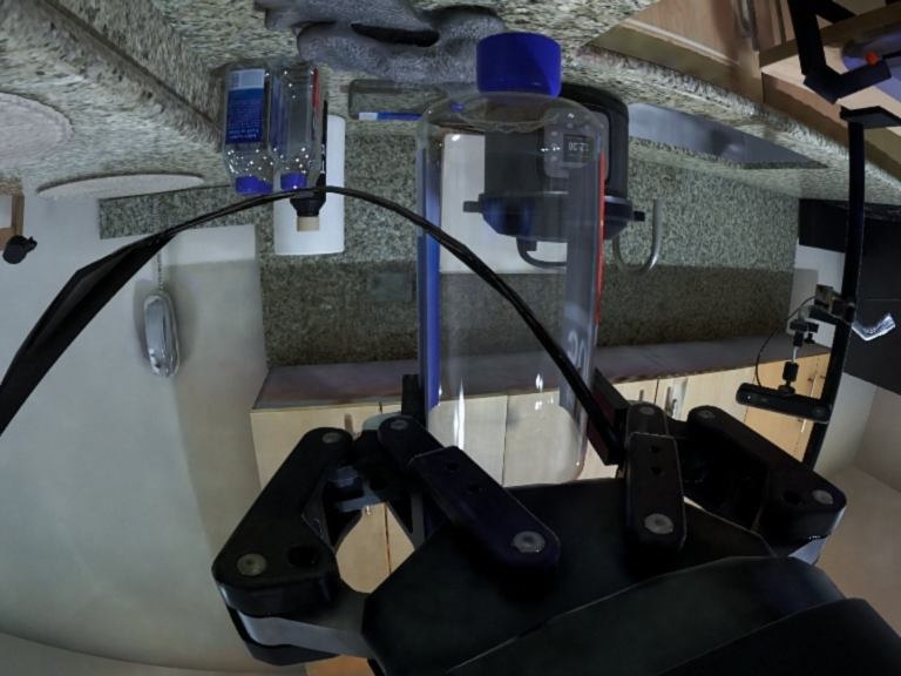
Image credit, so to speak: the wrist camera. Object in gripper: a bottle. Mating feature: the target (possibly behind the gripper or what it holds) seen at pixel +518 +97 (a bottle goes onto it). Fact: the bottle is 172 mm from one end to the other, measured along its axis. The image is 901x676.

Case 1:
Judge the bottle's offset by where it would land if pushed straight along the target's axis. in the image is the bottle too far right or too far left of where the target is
too far left
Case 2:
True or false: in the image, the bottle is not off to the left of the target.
False
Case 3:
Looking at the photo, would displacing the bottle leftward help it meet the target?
No
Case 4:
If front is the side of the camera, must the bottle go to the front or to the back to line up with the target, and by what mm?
To the back, 5.8 mm.
